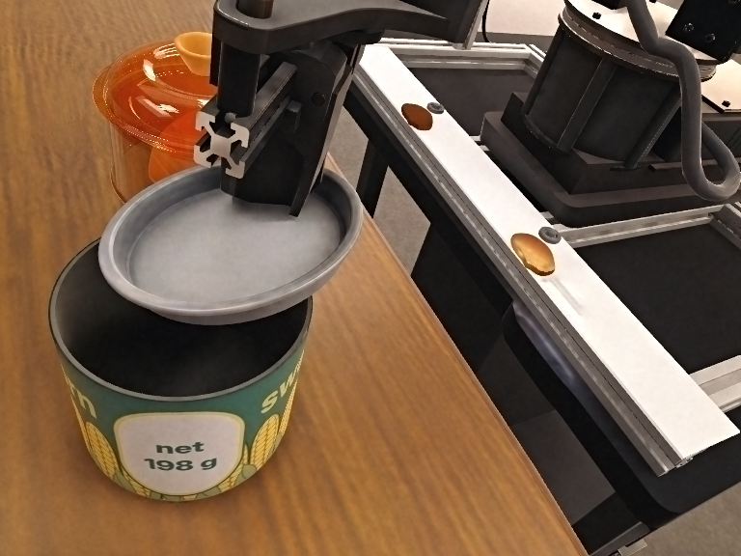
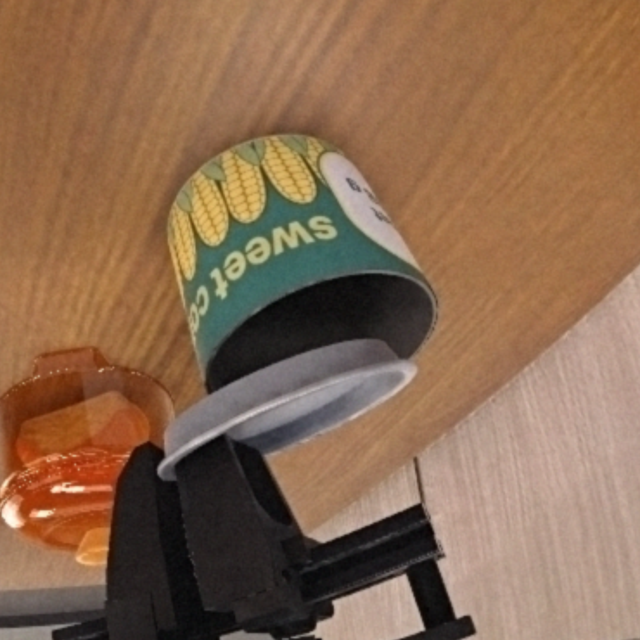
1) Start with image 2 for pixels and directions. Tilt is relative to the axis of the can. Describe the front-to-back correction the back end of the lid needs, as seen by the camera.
Leaning toward the camera

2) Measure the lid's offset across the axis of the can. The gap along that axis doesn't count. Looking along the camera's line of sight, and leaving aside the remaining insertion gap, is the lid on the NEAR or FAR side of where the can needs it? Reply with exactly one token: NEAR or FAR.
NEAR

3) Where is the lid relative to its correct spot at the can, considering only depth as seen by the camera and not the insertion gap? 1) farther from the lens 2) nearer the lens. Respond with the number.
2

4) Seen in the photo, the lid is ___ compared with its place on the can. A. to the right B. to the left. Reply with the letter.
B

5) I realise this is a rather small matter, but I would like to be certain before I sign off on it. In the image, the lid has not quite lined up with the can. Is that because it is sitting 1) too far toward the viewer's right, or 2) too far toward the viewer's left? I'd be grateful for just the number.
2

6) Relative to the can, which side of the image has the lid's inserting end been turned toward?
Left

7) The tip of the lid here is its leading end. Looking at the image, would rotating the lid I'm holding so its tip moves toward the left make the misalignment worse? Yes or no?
Yes
